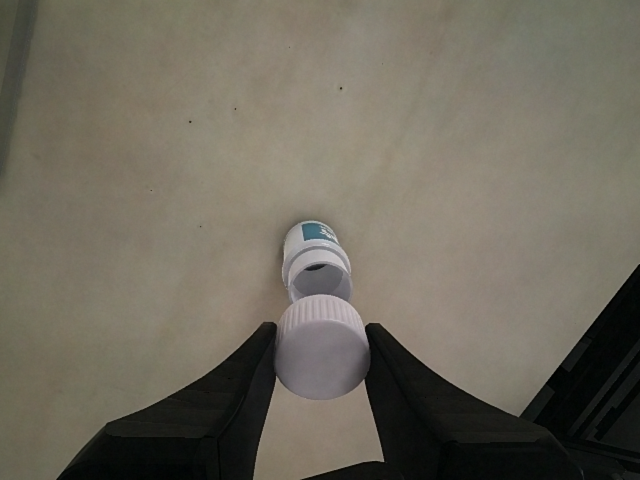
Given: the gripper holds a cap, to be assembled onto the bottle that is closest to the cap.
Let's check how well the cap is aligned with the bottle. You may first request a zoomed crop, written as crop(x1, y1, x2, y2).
crop(210, 200, 410, 400)
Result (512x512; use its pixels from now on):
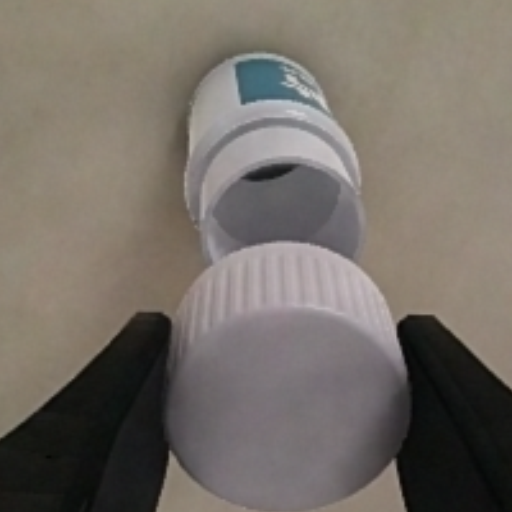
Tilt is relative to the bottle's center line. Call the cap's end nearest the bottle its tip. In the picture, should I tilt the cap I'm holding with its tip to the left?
Yes
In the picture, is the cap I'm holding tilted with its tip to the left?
No
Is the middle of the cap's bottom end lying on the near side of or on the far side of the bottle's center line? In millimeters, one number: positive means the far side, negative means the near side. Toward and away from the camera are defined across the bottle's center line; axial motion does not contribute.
+8.2
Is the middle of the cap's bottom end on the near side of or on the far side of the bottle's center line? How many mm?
far side, 8.2 mm
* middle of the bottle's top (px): (284, 234)
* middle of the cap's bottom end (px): (282, 339)
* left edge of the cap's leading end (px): (174, 358)
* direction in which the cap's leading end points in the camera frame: [-0.04, -0.28, 0.96]
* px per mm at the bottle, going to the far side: 4.8
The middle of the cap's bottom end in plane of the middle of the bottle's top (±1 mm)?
no
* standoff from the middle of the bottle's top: 19.6 mm
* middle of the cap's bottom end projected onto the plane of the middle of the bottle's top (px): (271, 276)
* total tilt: 4°
